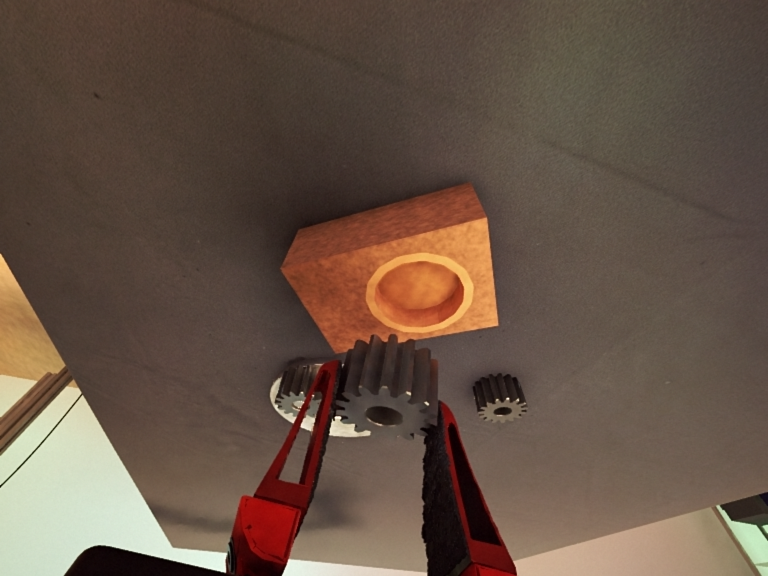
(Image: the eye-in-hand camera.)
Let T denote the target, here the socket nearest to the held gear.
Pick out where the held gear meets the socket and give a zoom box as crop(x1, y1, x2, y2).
crop(260, 220, 510, 470)
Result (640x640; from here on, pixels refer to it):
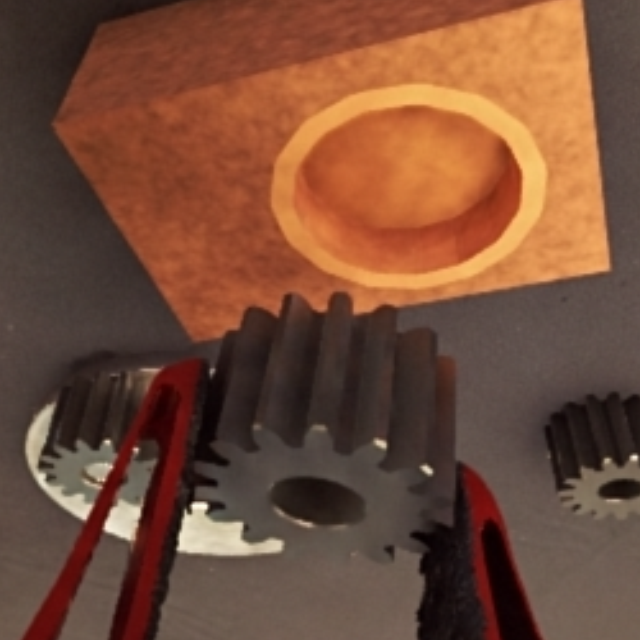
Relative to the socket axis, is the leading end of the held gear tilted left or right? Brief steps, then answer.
Leading end at (337, 369)
20 mm back along its center line: (321, 472)
If it were straight, that would be at (336, 473)
The difference has a component of 14.2 px left
At about 6.23 px/mm, that's 14.2 / 6.23 = 2.3 mm
Its tail end leans asin(2.3 / 20) = 7° that way, so its leading end points right
So: Right
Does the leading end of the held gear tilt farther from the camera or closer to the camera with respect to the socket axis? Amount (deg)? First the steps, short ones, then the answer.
Leading end at (337, 369)
20 mm back along its center line: (321, 472)
If it were straight, that would be at (336, 473)
The difference has a component of 1.0 px closer to the camera
At about 3.22 px/mm, that's 1.0 / 3.22 = 0.3 mm
Its tail end leans asin(0.3 / 20) = 1° that way, so its leading end points farther from the camera
So: 1 degree farther
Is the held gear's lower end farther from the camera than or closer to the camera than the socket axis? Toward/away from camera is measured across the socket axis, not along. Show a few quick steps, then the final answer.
Leading end at (337, 369), socket at (406, 198)
Gap along the axis ≈ 37.2 mm
Pushed straight in, it lands at (339, 224)
Its miss has a component of 24.2 px farther from the camera
Scale that way ≈ 3.44 px/mm
Offset = 24.2 / 3.44 = 7.0 mm
So: Farther
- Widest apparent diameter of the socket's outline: 231 px
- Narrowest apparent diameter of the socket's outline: 170 px
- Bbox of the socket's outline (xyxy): [293, 104, 523, 274]
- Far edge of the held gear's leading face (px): (343, 435)
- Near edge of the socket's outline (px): (407, 104)
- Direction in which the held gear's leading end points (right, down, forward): [0.15, -0.64, 0.76]
